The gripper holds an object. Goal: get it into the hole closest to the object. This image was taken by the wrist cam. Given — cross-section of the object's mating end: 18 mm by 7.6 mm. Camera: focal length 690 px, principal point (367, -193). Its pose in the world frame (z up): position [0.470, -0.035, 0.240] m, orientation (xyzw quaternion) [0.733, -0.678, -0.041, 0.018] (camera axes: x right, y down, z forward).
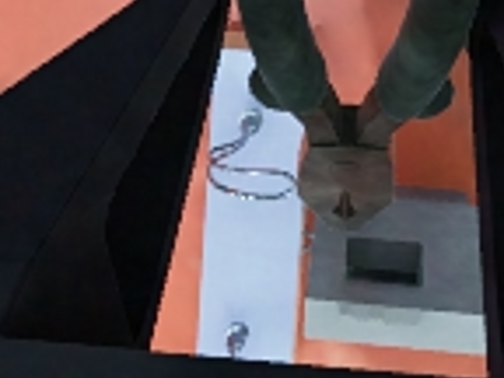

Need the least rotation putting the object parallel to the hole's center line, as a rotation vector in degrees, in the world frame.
[0, 10, 0]
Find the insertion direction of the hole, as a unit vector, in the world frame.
[-0.92, 0.00, -0.40]
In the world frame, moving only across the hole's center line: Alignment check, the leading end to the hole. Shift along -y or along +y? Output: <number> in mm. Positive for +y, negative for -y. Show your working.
Move right ≈ 12.5 mm, along [-0.01, -1.00, 0.03]
Move farther from the camera ≈ -1.5 mm, along [0.40, -0.03, -0.92]
y: 12.5 × -1.0 + -1.5 × -0.03 = -12.5 mm
Answer: -12.5
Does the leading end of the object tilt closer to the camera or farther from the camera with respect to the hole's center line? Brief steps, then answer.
If it were straight, the object would be seen about 31° from end-on
It's seen about 20° from end-on
Its tail end leans 31 - 20 = 11° closer to the camera, so its leading end points farther from the camera
Answer: Farther
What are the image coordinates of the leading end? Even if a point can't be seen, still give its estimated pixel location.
(343, 221)
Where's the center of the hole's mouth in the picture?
(384, 260)
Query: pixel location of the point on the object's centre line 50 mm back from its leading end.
(349, 136)
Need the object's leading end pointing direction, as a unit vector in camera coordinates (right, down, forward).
[-0.05, 0.78, 0.62]
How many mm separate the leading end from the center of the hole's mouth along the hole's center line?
13.9 mm
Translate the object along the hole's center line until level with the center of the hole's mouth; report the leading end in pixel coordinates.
(342, 250)
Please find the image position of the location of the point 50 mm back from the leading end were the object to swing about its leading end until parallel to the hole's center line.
(351, 101)
